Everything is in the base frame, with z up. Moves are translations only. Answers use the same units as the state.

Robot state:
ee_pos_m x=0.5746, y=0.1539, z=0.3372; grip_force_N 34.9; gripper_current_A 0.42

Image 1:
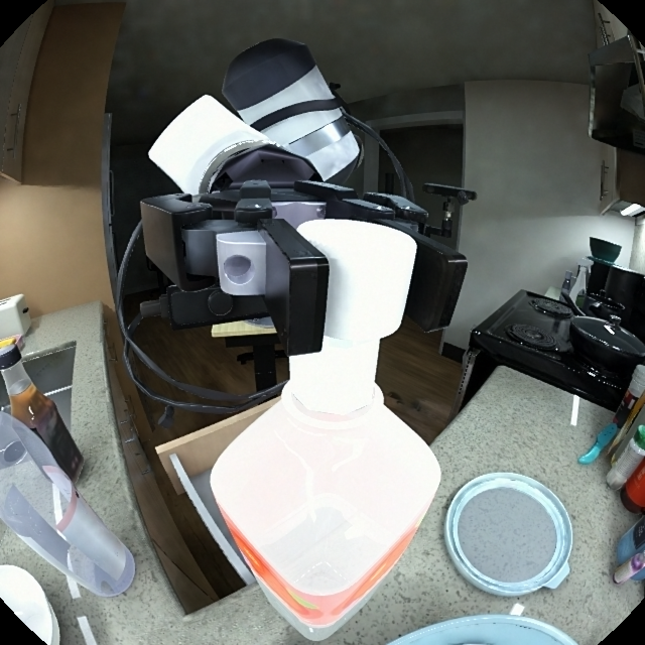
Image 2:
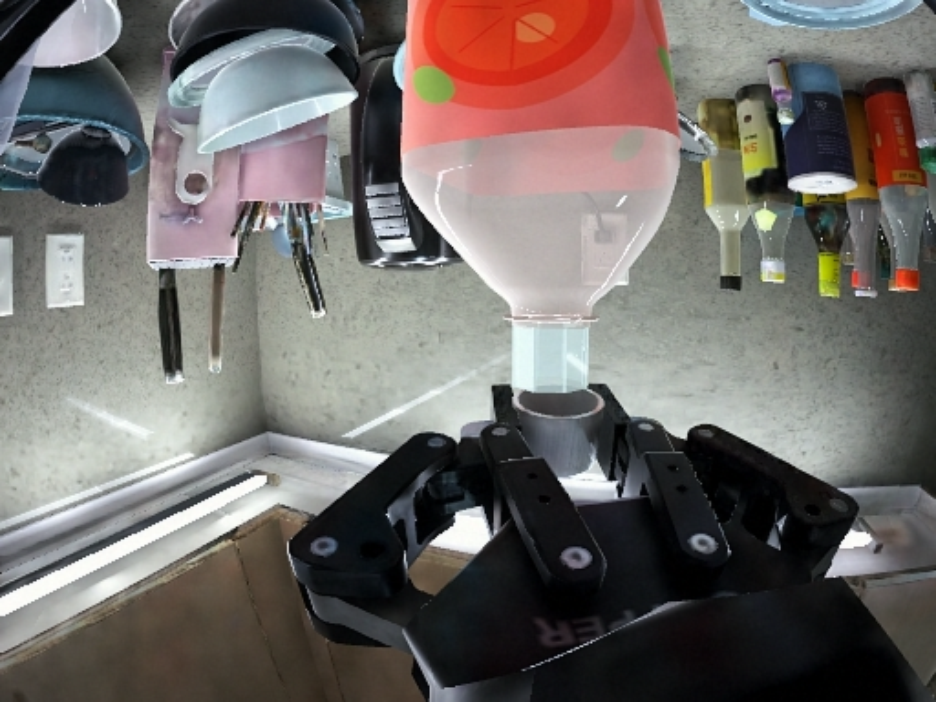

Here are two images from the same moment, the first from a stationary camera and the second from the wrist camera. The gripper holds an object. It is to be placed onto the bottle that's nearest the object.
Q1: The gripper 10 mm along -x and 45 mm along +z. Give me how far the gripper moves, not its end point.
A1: x=-0.0100, y=0.0000, z=0.0450

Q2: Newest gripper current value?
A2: 0.42 A
